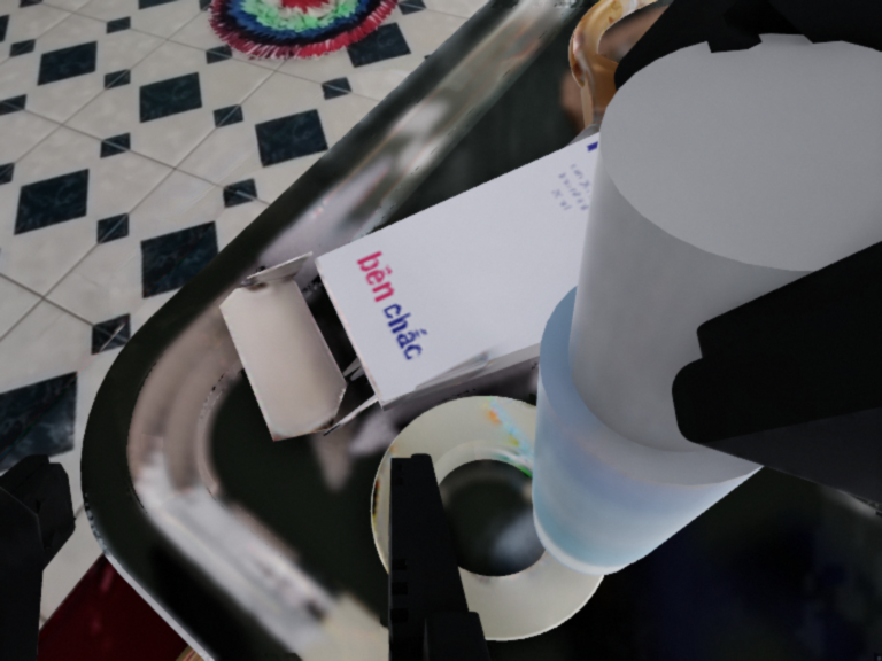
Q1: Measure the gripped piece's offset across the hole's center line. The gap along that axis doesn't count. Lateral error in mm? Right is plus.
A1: 19 mm
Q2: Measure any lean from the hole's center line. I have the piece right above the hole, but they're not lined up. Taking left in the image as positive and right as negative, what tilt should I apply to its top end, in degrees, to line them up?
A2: -3.8°
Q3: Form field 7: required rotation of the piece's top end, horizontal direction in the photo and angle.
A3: Right, 3.8°
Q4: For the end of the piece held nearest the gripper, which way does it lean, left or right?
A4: left
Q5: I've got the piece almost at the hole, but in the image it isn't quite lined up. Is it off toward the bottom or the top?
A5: bottom
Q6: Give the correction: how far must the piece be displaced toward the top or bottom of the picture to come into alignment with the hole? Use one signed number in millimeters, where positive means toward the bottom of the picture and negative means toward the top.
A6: -3 mm
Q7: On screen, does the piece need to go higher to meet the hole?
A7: Yes
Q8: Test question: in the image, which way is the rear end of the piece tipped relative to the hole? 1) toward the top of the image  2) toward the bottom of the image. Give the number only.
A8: 1
